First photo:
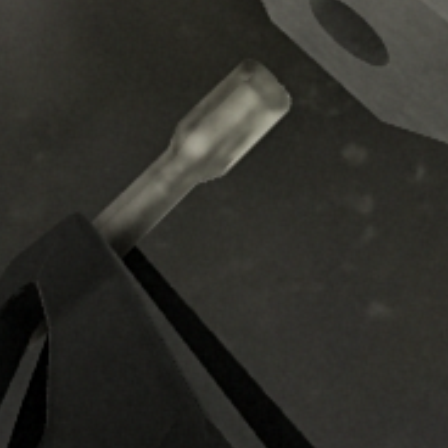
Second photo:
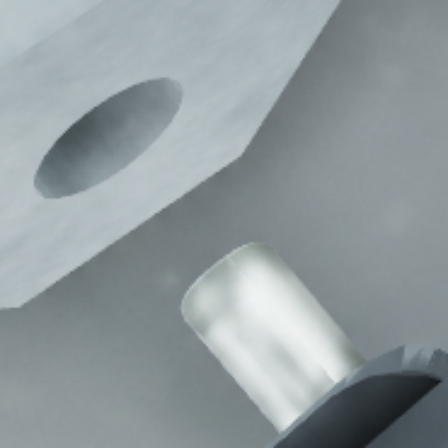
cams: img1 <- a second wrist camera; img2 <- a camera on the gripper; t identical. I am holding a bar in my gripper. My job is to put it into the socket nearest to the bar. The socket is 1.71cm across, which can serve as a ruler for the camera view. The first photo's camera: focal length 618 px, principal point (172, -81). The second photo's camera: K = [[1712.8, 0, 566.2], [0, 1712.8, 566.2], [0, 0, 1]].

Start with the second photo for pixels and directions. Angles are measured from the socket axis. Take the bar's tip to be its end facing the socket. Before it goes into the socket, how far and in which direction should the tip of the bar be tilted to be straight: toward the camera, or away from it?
4° away from the camera

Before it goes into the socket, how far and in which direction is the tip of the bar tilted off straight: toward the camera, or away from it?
4° toward the camera

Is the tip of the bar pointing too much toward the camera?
Yes

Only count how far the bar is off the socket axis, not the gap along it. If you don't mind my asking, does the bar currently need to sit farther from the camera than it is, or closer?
closer

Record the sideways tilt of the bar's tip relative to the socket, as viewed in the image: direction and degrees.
Left, 2°

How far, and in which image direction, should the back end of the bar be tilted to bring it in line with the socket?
2° to the left

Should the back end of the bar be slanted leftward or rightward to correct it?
It should be slanted leftward.
